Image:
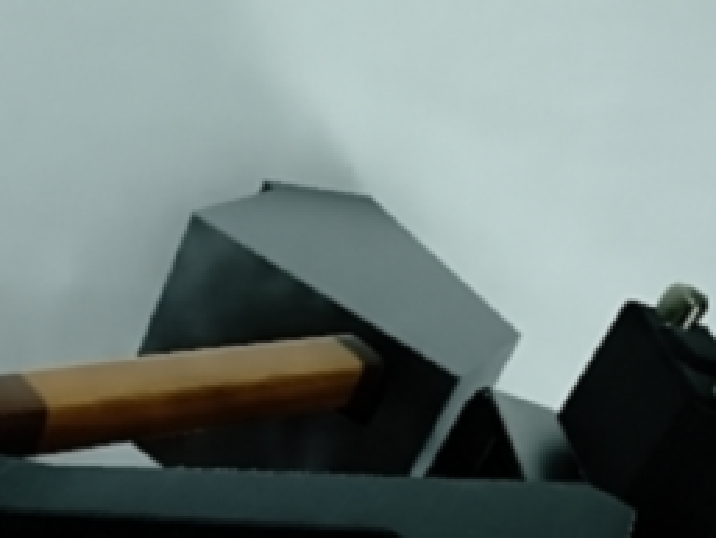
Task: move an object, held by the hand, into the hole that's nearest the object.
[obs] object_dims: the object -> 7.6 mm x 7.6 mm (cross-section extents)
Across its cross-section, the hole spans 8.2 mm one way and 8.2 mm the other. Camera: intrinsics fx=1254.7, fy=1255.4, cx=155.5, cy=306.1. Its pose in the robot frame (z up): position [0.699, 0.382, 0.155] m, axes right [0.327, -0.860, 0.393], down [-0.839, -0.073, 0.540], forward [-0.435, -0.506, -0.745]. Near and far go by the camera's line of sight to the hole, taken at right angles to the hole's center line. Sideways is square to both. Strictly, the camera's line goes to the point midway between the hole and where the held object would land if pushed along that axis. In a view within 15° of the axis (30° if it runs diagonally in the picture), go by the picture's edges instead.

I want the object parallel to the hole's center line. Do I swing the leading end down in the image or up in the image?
up

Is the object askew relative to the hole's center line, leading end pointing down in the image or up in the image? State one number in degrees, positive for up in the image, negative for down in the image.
-14

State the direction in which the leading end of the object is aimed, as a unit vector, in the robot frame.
[-0.01, -0.97, -0.24]

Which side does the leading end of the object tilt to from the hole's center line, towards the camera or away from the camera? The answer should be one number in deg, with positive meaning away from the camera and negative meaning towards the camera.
-8

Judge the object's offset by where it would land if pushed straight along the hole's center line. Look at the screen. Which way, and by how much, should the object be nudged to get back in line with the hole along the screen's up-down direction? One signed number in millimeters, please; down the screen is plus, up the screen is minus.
+2.0 mm

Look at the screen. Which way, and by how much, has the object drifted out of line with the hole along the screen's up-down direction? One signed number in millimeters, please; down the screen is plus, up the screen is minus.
-2.0 mm

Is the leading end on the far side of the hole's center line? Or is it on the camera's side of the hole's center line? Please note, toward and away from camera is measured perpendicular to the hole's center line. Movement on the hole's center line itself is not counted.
camera's side

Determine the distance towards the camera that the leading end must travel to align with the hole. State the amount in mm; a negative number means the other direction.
-3.5
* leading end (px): [360, 368]
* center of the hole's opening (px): [353, 390]
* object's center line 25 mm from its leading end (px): [230, 386]
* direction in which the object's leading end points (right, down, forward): [0.74, -0.05, 0.67]
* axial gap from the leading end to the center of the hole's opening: 1.4 mm
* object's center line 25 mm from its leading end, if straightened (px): [271, 420]
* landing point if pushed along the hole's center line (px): [365, 366]
